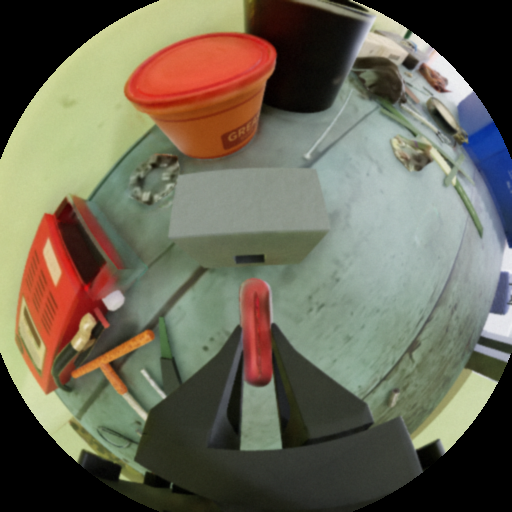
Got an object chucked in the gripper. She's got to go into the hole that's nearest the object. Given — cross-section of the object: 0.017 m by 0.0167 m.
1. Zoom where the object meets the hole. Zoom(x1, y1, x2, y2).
zoom(160, 240, 310, 390)
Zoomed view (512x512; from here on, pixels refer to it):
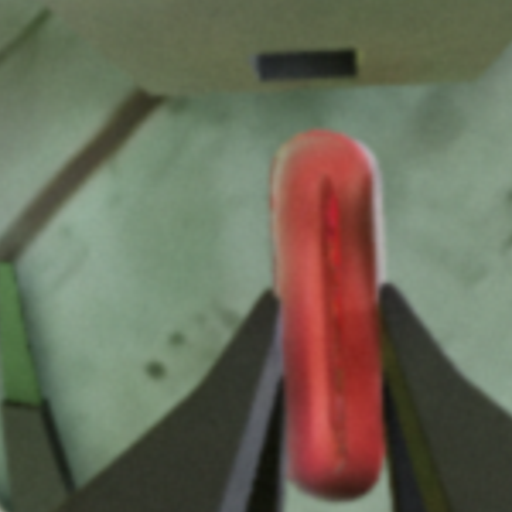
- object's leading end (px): [325, 133]
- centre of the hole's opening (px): [306, 66]
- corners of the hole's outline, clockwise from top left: [245, 54], [363, 48], [358, 76], [257, 81]
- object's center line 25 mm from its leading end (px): [331, 276]
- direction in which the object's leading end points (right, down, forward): [-0.04, -0.98, 0.19]
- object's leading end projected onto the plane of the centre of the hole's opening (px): [323, 76]
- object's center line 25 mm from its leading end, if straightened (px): [332, 277]
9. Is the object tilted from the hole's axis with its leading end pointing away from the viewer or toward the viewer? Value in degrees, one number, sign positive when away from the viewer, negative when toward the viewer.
-5
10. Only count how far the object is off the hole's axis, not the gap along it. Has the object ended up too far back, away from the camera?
Yes
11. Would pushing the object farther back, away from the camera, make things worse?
Yes
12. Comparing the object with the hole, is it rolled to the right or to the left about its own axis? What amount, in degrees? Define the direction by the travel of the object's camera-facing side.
10 degrees left
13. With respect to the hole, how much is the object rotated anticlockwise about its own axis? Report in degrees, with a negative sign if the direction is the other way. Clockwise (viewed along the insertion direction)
10
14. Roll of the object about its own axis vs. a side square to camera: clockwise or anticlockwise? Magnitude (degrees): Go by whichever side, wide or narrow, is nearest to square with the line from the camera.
10 degrees anticlockwise
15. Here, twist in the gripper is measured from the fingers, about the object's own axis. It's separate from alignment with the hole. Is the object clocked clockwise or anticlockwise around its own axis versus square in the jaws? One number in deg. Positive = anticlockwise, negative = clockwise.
9
